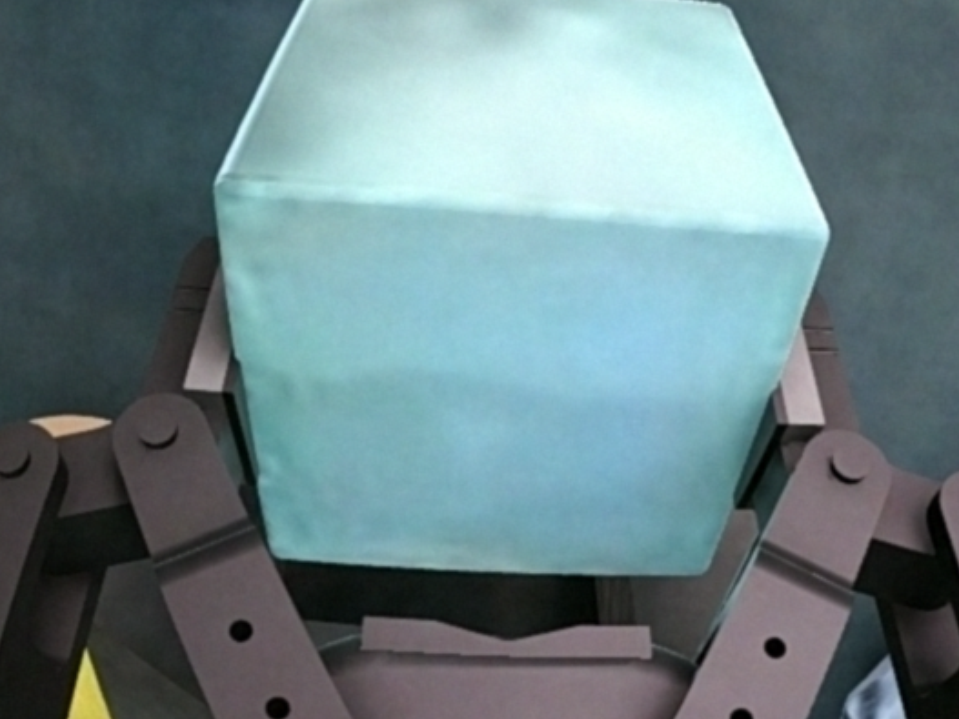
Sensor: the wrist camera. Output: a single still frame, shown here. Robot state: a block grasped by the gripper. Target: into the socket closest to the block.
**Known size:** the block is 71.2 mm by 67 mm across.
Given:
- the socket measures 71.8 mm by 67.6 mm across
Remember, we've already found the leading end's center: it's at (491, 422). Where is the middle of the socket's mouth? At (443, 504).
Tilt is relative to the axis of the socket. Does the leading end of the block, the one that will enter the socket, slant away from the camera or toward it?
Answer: away
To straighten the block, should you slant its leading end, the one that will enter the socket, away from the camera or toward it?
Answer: toward
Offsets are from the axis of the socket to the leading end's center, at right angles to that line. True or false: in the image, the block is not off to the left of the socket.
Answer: True
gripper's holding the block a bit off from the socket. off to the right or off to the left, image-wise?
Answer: to the right
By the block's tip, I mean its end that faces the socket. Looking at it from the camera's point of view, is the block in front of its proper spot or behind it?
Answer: front
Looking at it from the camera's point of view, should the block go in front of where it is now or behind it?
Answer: behind
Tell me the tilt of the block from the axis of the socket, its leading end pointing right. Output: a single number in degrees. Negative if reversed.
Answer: 0.6
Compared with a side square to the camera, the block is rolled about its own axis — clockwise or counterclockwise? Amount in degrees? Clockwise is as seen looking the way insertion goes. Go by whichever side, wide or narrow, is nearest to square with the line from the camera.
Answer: counterclockwise, 3.0°
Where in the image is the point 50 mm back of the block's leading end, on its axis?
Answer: (512, 194)
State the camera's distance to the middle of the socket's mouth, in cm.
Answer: 19.4 cm
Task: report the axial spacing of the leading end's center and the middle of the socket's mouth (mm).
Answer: 23.7 mm
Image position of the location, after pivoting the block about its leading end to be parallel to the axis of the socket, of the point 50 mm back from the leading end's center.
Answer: (517, 165)
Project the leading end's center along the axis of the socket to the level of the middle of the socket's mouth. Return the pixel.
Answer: (482, 517)
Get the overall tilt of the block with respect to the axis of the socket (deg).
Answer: 11.2°
